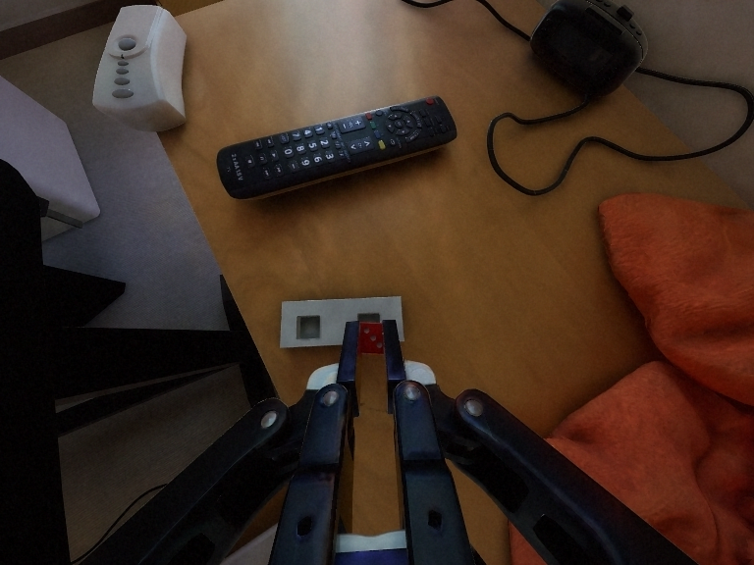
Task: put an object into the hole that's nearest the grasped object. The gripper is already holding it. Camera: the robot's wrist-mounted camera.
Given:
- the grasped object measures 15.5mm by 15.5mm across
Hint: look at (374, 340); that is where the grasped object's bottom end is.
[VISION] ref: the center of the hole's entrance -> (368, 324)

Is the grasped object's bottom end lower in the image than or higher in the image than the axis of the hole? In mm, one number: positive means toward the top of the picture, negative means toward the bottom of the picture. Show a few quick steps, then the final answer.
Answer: Lower end at (374, 340), hole at (368, 324)
Gap along the axis ≈ 35.3 mm
Pushed straight in, it lands at (373, 338)
Its miss has a component of 14.5 px toward the bottom of the picture
Scale that way ≈ 1.39 px/mm
Offset = 14.5 / 1.39 = 10.4 mm
Answer: -10.4

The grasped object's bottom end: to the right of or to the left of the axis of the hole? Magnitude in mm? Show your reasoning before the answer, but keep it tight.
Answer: Lower end at (374, 340), hole at (368, 324)
Gap along the axis ≈ 35.3 mm
Pushed straight in, it lands at (373, 338)
Its miss has a component of 4.4 px to the right
Scale that way ≈ 1.35 px/mm
Offset = 4.4 / 1.35 = 3.3 mm
Answer: right, 3.3 mm

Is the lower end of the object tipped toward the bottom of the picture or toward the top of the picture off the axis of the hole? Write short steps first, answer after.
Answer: Lower end at (374, 340)
10 mm back along its center line: (373, 338)
If it were straight, that would be at (374, 341)
The difference has a component of 2.9 px toward the top of the picture
At about 1.94 px/mm, that's 2.9 / 1.94 = 1.5 mm
Its upper end leans asin(1.5 / 10) = 9° that way, so its lower end points toward the bottom of the picture
Answer: down

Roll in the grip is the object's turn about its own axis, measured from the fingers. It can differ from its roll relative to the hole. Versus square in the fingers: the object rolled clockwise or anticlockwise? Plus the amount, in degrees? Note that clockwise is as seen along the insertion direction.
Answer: clockwise, 6 degrees

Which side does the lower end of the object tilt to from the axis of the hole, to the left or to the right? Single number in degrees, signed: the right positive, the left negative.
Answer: 3
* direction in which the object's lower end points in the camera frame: [0.02, 0.36, 0.93]
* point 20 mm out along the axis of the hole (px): (368, 323)
